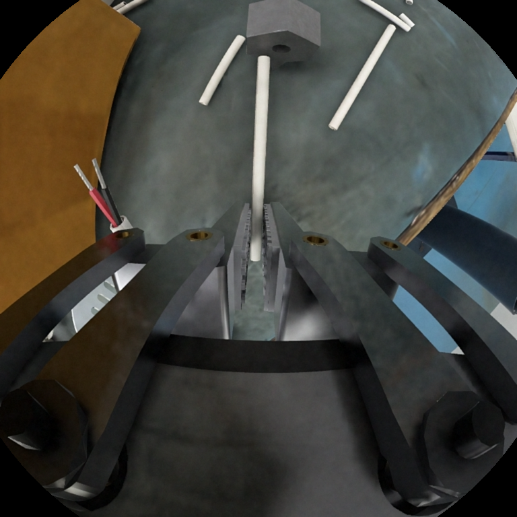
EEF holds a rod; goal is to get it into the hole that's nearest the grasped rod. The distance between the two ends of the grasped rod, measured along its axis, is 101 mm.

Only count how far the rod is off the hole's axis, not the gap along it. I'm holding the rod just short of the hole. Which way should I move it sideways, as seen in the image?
Right.
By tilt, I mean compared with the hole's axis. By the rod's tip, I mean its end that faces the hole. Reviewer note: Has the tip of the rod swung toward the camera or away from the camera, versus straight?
The tip has swung 2° toward the camera.
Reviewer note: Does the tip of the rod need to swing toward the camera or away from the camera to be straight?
The tip needs to swing 2° away from the camera.
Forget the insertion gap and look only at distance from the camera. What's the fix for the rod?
Move it toward the camera.
